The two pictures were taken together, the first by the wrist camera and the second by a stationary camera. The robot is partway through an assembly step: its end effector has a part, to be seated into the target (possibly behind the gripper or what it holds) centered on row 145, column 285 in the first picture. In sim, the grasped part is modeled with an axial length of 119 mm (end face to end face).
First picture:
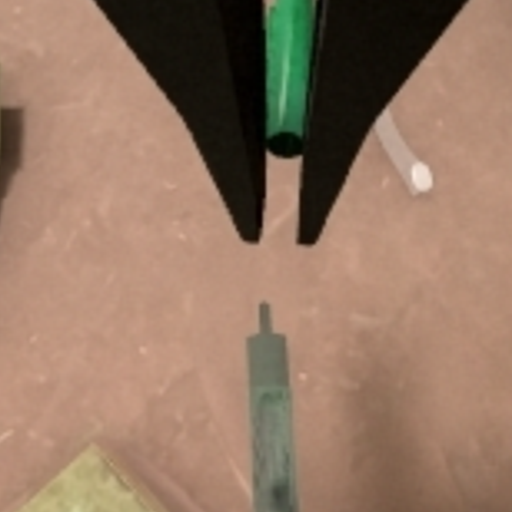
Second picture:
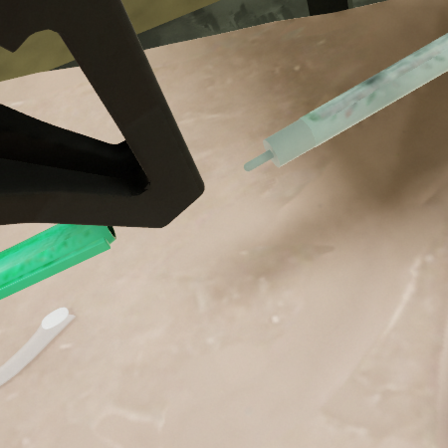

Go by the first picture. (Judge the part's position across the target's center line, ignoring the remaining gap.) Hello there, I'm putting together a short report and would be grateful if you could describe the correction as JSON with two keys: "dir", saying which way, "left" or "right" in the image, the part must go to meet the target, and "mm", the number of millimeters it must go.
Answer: {"dir": "right", "mm": 2.0}

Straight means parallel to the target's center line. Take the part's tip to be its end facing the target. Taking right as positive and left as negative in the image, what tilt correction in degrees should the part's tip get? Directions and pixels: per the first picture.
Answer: 6.8°

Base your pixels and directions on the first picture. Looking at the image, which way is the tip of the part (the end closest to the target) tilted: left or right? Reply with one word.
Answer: left

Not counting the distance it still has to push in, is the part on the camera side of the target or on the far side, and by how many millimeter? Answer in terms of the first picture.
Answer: On the far side, 1.7 mm.

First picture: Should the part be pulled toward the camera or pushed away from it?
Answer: pulled
